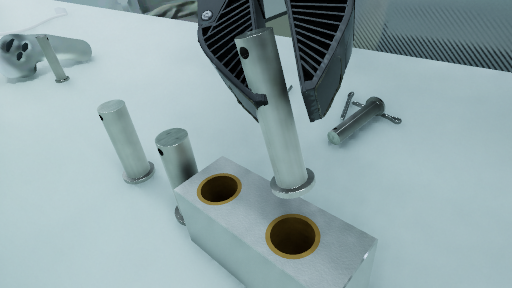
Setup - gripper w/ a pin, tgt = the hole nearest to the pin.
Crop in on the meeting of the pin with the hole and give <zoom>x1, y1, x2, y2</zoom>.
<zoom>140, 8, 420, 288</zoom>
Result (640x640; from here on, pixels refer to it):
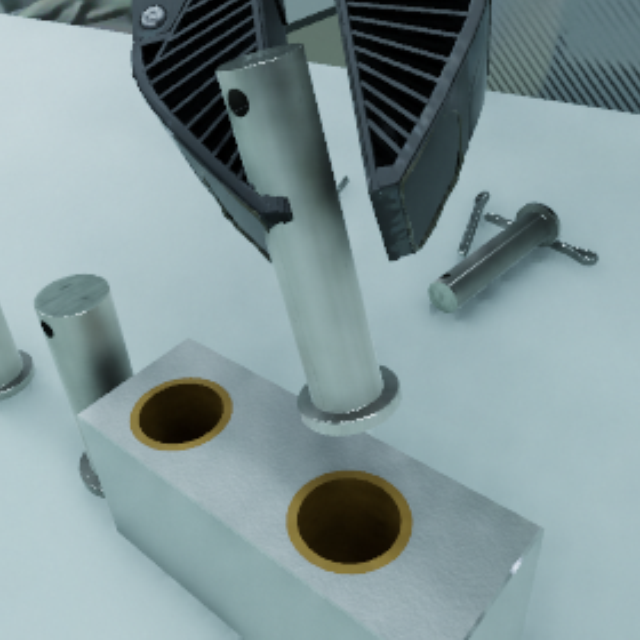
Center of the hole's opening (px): [348, 518]
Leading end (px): [350, 403]
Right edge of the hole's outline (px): [401, 518]
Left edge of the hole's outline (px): [296, 519]
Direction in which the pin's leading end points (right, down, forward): [0.26, 0.86, 0.44]
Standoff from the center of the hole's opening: 24 mm
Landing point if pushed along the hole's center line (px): [353, 488]
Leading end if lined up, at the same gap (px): [344, 432]
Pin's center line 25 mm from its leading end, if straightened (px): [346, 293]
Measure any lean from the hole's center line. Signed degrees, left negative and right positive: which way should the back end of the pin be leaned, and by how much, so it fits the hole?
+10°
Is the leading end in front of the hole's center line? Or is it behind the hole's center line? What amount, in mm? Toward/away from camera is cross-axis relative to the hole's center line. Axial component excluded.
Behind, 7 mm
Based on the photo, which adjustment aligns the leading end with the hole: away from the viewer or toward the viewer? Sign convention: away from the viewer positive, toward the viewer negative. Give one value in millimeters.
-7
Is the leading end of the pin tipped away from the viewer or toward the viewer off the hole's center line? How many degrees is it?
Toward, 8 deg
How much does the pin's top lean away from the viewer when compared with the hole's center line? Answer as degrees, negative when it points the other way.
8
